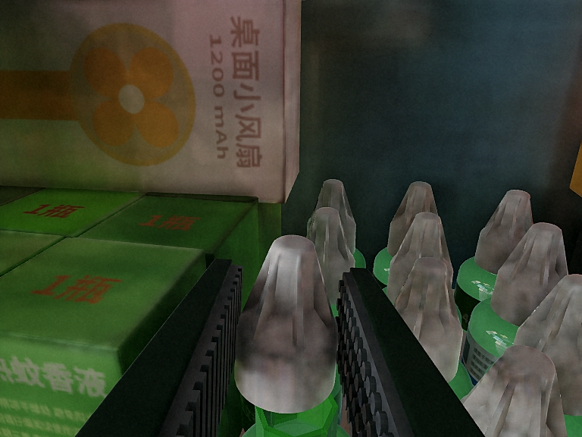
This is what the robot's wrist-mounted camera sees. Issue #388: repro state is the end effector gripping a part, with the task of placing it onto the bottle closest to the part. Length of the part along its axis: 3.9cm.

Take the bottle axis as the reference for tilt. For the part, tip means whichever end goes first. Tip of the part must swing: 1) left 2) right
2
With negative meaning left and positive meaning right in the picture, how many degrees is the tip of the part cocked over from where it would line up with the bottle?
-4°
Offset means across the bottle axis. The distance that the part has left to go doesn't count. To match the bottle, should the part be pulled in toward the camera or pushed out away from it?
Pulled in
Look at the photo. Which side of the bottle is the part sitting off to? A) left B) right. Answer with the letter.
A
